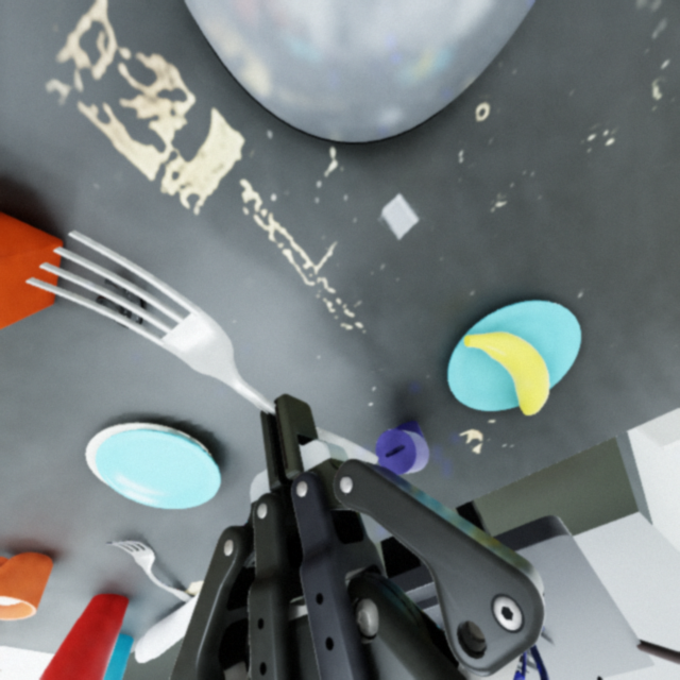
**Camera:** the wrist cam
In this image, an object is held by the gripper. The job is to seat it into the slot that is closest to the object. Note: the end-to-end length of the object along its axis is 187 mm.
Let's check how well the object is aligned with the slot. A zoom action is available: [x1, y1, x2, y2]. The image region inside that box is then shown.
[310, 410, 440, 540]
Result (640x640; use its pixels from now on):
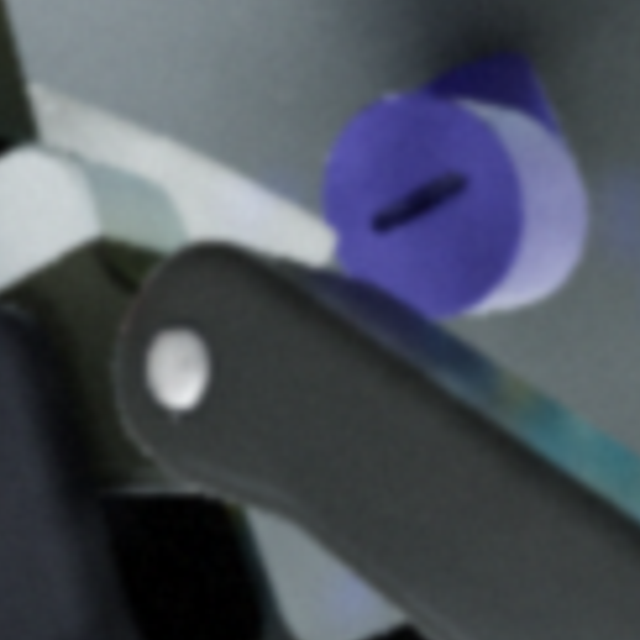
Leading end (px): [304, 268]
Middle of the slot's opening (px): [417, 202]
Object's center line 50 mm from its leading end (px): [89, 137]
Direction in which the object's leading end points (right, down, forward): [0.57, 0.57, 0.59]
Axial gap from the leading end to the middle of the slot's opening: 19 mm
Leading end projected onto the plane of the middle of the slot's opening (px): [359, 264]

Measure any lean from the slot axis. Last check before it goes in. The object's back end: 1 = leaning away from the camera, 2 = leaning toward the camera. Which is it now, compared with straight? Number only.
1

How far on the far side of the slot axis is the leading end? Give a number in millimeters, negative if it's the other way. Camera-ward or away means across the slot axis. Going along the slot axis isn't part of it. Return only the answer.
10

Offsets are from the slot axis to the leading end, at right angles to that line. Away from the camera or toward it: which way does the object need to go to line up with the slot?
toward

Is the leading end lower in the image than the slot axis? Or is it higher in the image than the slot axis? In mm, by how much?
Lower, 8 mm

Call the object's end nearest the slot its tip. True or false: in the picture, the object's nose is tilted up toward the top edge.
False

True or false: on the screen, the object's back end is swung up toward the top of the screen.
True
